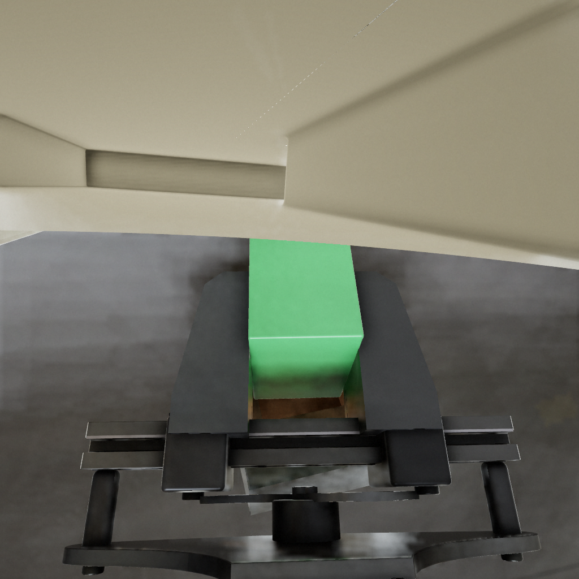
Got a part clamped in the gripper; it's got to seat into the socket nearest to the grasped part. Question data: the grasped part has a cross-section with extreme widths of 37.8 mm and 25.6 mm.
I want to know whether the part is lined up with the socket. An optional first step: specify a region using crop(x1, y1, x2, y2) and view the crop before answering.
crop(120, 170, 460, 510)
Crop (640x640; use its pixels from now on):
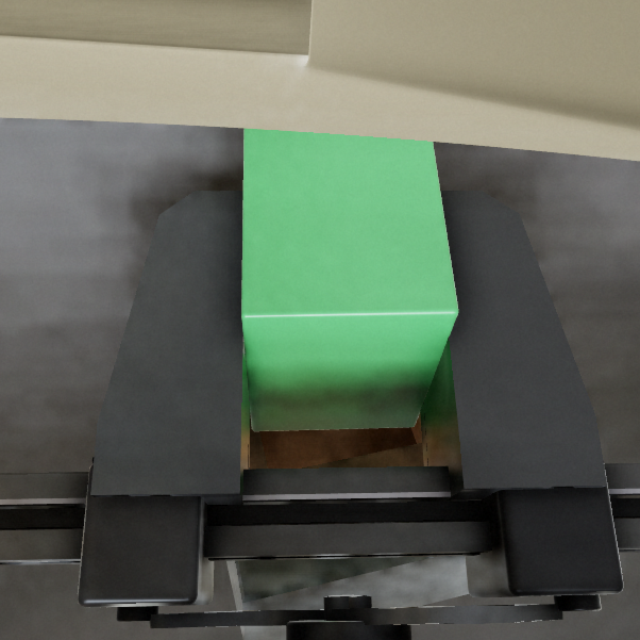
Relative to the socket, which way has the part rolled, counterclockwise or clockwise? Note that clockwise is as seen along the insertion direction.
clockwise
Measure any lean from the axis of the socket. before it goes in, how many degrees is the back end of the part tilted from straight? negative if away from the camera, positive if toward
+8°
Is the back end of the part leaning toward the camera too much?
Yes
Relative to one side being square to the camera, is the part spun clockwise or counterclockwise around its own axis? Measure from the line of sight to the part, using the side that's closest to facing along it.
counterclockwise
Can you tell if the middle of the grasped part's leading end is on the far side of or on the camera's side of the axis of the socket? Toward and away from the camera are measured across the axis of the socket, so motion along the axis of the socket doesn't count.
camera's side
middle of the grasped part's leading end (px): [328, 321]
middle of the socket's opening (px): [325, 352]
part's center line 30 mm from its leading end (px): [338, 221]
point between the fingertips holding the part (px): [334, 207]
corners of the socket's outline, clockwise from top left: [226, 277], [370, 254], [439, 439], [269, 474]
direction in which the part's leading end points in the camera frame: [-0.04, 0.56, 0.83]
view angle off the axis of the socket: 33 degrees
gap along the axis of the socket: 13.1 mm
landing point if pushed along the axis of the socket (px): [324, 363]
